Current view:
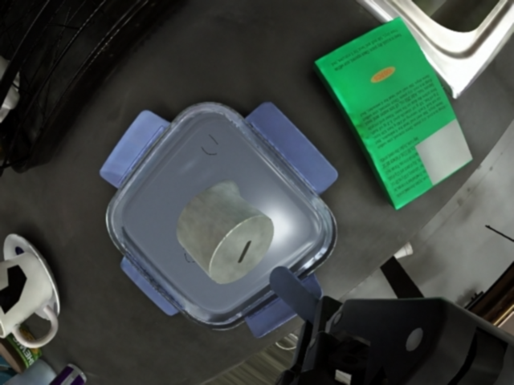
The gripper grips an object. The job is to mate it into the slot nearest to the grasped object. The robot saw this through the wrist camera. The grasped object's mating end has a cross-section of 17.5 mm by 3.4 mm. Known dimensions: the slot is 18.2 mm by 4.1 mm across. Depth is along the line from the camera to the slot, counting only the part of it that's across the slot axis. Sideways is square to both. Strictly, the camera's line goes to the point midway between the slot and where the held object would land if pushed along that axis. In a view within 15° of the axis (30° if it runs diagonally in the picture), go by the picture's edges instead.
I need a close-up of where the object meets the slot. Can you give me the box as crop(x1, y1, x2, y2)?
crop(210, 190, 330, 310)
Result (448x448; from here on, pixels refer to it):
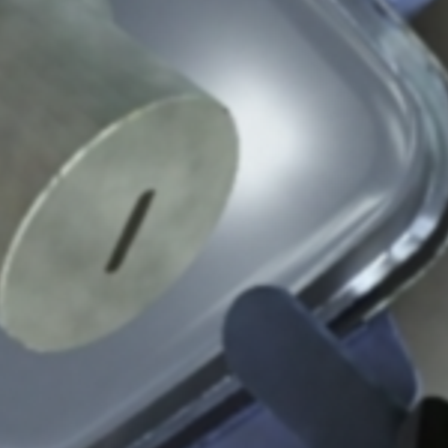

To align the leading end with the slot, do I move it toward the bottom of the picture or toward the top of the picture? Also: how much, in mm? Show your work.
Leading end at [233, 306], slot at [129, 232]
Gap along the axis ≈ 25.2 mm
Pushed straight in, it lands at [132, 218]
Its miss has a component of 12.0 px toward the top of the picture
Scale that way ≈ 5.64 px/mm
Offset = 12.0 / 5.64 = 2.1 mm
So: 2.1 mm down

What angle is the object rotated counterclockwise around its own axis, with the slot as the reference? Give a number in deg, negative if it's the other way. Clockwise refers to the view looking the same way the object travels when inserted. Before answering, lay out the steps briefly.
Across its leading end, its midline runs from [219, 330] to [246, 282]
Matched to the slot, that would run from [220, 330] to [246, 282]
So it's rolled about 1° clockwise
So: -1

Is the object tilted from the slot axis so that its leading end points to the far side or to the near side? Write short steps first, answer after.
If it were straight, the object would be seen about 68° from end-on
It's seen about 63° from end-on
Its tail end leans 68 - 63 = 5° to the near side, so its leading end points to the far side
So: Far side

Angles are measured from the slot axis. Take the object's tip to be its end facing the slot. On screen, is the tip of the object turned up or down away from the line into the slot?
up

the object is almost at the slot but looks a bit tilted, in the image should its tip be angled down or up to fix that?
its tip should be angled down.

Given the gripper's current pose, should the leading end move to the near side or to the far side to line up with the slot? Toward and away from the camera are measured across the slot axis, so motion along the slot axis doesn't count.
Far side

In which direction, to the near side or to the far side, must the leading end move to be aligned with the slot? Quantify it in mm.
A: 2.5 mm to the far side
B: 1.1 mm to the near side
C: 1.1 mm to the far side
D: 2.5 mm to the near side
A
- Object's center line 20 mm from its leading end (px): [315, 385]
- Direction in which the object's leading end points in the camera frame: [-0.61, -0.45, 0.65]
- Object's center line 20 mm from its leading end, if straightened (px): [323, 382]
